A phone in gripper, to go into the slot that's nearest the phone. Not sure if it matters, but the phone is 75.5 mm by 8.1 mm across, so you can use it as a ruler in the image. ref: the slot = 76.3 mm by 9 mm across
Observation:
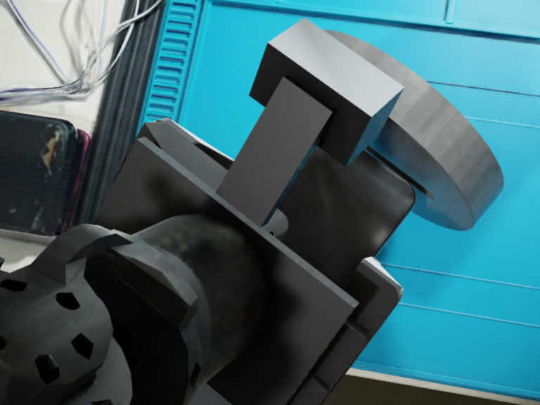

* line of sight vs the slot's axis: 75.7 degrees
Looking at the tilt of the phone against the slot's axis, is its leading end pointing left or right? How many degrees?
left, 2.0 degrees
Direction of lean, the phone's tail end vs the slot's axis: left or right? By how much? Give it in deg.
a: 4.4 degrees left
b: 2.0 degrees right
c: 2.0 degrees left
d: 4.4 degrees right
b
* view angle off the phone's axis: 76.8 degrees
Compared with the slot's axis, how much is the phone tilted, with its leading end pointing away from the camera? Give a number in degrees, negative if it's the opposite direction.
-0.8
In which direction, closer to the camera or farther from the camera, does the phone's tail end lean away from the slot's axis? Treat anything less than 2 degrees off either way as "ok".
ok
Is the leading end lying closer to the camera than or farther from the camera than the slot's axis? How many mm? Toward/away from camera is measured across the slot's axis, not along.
closer, 11.1 mm
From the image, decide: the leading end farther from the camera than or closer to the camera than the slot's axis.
closer
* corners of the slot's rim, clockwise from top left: (313, 103), (434, 195), (432, 200), (314, 110)
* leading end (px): (360, 148)
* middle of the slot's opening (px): (372, 151)
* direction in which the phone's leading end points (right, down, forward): [0.62, -0.78, 0.11]
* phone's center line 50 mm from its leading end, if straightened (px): (294, 225)
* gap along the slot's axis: 5.4 mm
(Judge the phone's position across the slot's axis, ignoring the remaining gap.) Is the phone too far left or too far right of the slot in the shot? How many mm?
Left, 5.5 mm
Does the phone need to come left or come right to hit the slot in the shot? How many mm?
Right, 5.5 mm
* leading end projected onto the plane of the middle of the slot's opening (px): (367, 140)
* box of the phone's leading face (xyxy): [307, 109, 416, 188]
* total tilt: 2.2 degrees
